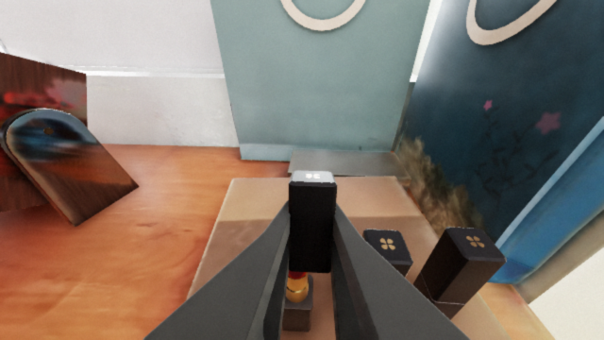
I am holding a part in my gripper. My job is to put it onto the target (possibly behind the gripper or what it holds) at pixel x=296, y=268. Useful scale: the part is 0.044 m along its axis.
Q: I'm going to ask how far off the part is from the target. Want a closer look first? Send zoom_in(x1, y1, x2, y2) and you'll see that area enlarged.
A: zoom_in(240, 160, 420, 340)
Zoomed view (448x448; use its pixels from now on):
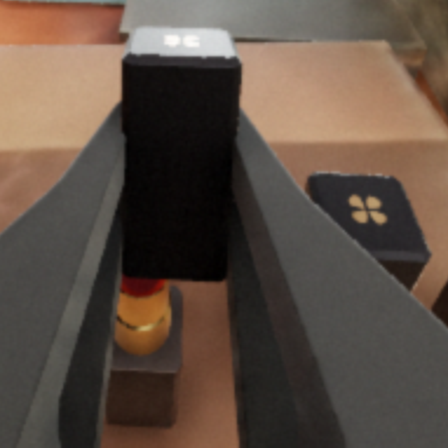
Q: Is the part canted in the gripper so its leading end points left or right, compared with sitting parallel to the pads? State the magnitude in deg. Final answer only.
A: 0°
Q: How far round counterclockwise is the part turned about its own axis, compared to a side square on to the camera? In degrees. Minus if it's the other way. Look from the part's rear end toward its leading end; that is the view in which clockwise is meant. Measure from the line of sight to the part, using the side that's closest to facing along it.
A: 1
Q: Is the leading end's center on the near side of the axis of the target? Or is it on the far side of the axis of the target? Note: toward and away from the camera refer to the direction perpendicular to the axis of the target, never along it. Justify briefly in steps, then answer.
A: Leading end at (174, 243), target at (140, 270)
Gap along the axis ≈ 14.1 mm
Pushed straight on, it lands at (171, 281)
Its miss has a component of 9.6 px to the near side
Scale that way ≈ 4.27 px/mm
Offset = 9.6 / 4.27 = 2.2 mm
Final answer: Near side
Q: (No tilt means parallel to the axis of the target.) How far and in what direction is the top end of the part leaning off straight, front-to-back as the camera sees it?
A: 19° away from the camera
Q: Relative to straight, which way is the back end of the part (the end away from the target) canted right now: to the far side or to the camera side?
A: Far side
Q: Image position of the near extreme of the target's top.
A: (139, 299)
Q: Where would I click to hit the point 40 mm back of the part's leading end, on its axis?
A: (180, 60)
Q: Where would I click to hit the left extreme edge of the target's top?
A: (111, 269)
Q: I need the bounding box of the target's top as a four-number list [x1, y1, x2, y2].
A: [111, 244, 170, 299]
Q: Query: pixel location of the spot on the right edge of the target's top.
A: (170, 271)
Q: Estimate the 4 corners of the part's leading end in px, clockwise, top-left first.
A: (128, 211), (220, 215), (228, 283), (118, 277)
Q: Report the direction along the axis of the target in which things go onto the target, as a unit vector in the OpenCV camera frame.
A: [-0.01, 0.83, 0.56]
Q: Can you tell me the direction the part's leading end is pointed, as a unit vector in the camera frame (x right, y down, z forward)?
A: [-0.02, 0.97, 0.26]
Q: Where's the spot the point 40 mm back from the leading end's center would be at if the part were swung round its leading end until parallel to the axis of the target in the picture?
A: (182, 98)
